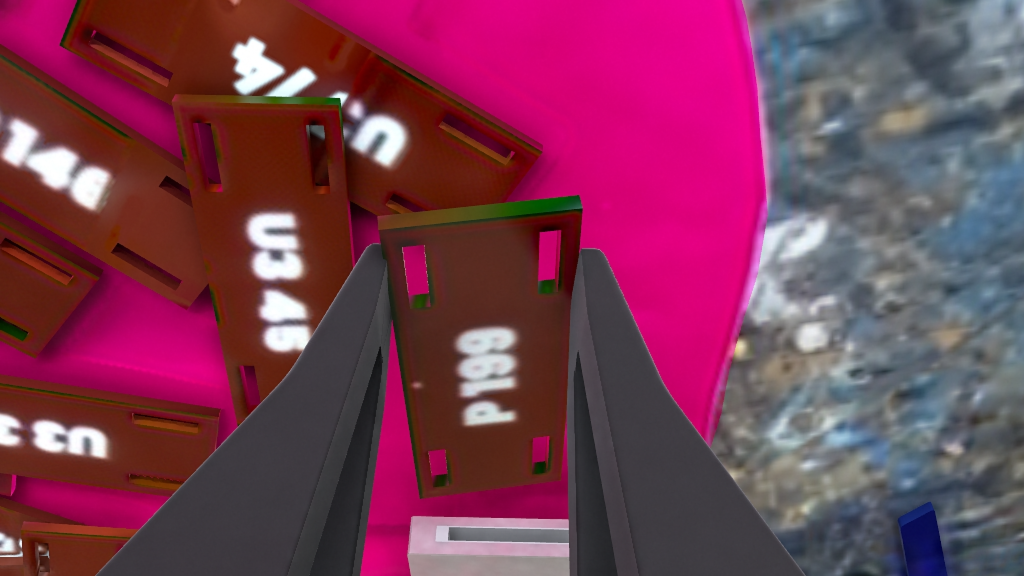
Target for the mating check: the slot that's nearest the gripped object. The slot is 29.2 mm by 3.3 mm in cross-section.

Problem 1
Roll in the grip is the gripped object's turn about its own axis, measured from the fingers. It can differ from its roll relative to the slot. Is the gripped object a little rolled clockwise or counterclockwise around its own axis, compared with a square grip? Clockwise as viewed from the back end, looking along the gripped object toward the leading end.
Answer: counterclockwise
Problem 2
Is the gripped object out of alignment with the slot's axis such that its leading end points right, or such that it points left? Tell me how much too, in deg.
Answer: 0°
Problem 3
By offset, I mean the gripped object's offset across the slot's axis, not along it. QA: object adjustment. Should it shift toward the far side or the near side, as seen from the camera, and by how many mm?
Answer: Far side, 2 mm
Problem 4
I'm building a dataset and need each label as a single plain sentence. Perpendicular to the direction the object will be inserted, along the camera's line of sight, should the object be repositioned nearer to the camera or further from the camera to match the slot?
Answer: It should be repositioned further from the camera.
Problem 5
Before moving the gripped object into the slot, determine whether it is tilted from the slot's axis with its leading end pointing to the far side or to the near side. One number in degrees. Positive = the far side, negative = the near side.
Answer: 4
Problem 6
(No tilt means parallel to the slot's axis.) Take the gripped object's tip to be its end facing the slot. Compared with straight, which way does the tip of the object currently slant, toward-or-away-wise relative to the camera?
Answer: Away from the camera
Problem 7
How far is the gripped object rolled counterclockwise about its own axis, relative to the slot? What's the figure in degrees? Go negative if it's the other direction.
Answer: 10
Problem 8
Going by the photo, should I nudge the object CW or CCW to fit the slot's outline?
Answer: Nudge it 10° CW.
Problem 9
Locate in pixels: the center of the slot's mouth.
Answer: (514,535)
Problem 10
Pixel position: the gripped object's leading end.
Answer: (489,483)
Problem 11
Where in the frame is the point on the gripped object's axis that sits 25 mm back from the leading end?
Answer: (487,418)
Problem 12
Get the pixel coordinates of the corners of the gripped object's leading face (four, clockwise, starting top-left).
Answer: (418,487), (558,469), (560,480), (419,499)
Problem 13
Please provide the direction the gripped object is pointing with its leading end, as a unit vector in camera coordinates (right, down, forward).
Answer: [0.00, 0.62, 0.78]
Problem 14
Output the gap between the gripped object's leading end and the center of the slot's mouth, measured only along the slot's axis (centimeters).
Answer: 2.5
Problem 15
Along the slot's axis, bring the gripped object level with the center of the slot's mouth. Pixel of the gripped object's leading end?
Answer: (492,543)
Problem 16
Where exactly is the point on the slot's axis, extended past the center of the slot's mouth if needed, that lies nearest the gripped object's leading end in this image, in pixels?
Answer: (513,475)
